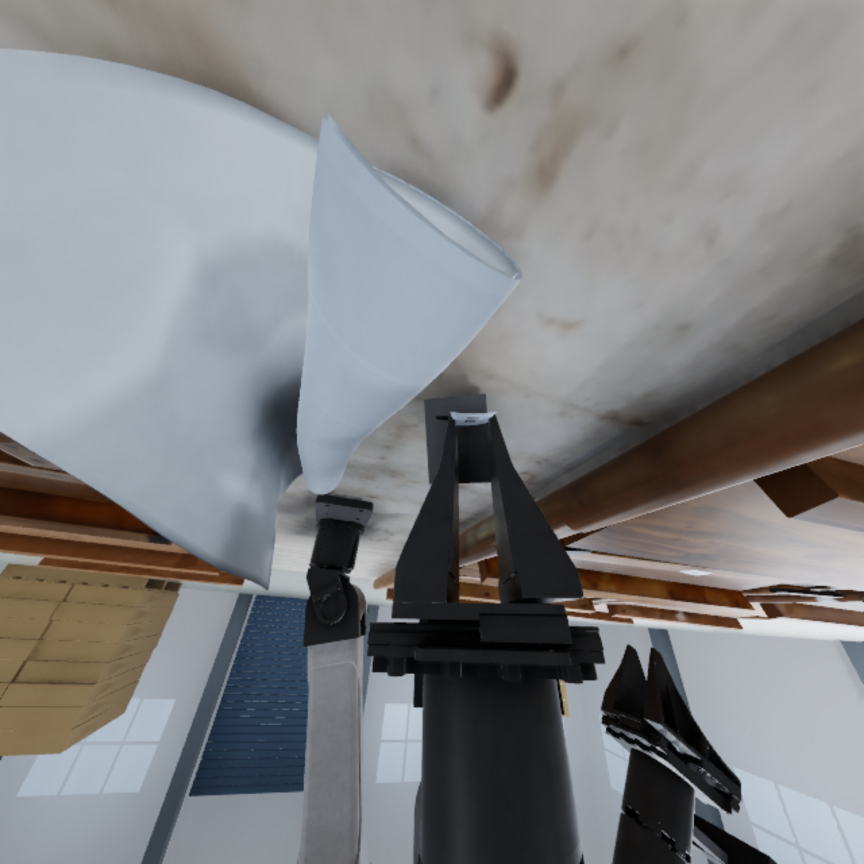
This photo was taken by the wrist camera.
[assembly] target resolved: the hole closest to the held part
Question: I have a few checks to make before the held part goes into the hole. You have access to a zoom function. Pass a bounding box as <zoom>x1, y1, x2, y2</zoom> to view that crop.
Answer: <zoom>420, 360, 560, 500</zoom>
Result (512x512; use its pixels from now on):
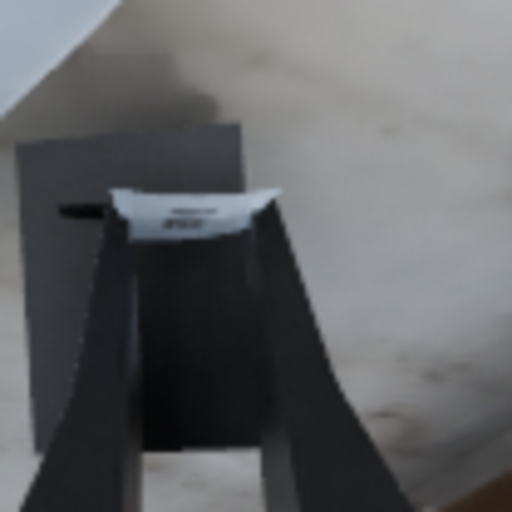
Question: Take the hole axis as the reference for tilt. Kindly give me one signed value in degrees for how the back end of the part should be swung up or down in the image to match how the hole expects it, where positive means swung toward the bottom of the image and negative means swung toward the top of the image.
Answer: +5°
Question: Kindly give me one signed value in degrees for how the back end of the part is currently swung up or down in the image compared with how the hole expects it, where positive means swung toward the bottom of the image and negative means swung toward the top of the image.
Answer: -5°
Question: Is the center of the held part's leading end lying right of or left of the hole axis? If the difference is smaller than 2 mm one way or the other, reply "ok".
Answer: Right
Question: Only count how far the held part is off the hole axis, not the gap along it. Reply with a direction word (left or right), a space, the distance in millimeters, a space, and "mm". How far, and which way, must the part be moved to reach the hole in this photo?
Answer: left 9.9 mm
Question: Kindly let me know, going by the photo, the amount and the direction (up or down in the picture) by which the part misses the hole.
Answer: Down, 3.9 mm
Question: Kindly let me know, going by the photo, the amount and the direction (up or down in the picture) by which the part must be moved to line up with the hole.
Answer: Up, 3.9 mm
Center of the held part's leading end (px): (186, 235)
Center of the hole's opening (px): (120, 210)
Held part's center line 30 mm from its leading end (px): (198, 204)
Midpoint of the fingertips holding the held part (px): (195, 220)
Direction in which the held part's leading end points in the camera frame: [0.08, 0.10, 0.99]
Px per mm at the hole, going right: 6.6
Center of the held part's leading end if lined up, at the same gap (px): (119, 210)
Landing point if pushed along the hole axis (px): (187, 236)
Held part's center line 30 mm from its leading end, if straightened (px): (163, 227)
